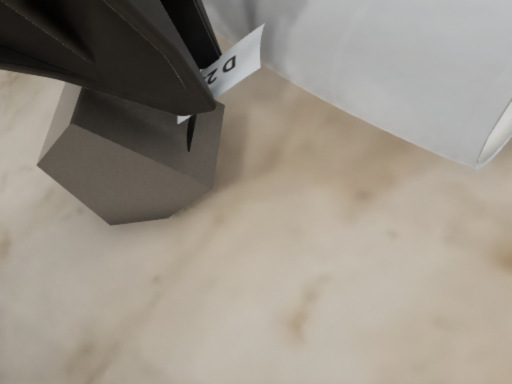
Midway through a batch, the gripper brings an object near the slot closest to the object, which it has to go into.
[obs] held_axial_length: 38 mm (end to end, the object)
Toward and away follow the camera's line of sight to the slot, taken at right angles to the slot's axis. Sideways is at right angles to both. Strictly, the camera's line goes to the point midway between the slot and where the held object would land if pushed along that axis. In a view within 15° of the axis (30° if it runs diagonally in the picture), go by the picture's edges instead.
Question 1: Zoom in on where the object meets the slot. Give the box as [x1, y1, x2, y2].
[100, 0, 300, 200]
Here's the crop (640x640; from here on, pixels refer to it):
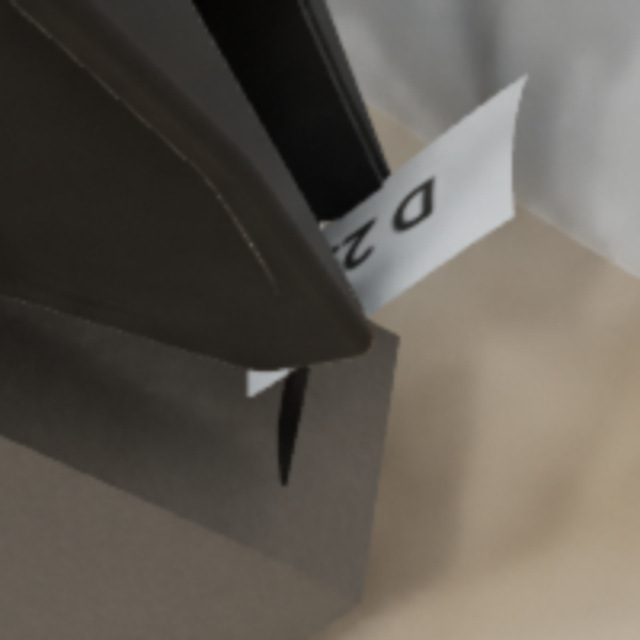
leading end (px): (252, 327)
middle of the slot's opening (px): (291, 405)
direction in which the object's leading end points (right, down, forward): [-0.70, 0.33, 0.64]
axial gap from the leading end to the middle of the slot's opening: 2.5 mm
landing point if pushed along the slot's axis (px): (239, 339)
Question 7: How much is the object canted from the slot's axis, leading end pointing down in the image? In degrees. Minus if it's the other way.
-5
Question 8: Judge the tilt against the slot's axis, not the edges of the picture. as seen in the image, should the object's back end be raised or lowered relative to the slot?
it should be raised.
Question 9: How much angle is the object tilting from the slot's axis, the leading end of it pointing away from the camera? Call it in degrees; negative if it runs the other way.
-4
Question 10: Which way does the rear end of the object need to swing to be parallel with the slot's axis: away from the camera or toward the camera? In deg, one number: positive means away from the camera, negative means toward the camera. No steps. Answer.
-4
